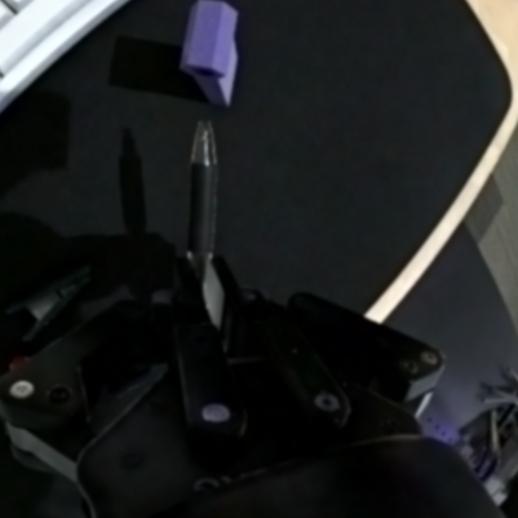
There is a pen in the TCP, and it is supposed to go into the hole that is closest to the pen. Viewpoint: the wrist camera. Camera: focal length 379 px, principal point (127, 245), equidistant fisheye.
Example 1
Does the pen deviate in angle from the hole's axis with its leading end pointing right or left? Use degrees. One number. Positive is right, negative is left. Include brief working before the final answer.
Leading end at (204, 120)
50 mm back along its center line: (201, 238)
If it were straight, that would be at (179, 241)
The difference has a component of 21.8 px right
At about 2.38 px/mm, that's 21.8 / 2.38 = 9.2 mm
Its tail end leans asin(9.2 / 50) = 11° that way, so its leading end points left
=> -11
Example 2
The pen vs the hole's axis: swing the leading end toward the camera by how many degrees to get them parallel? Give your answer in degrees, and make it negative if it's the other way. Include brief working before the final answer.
If it were straight, the pen would be seen about 81° from end-on
It's seen about 92° from end-on
Its tail end leans 92 - 81 = 11° away from the camera, so its leading end points toward the camera
=> -11
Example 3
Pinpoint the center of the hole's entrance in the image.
(202, 72)
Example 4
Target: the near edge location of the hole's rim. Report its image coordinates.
(203, 68)
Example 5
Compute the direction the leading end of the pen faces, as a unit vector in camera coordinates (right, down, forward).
[-0.02, -0.93, -0.36]
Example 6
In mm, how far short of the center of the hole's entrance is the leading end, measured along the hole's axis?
19.9 mm
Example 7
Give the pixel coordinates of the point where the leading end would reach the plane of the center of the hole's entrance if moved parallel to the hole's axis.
(213, 74)
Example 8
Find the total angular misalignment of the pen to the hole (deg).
15°
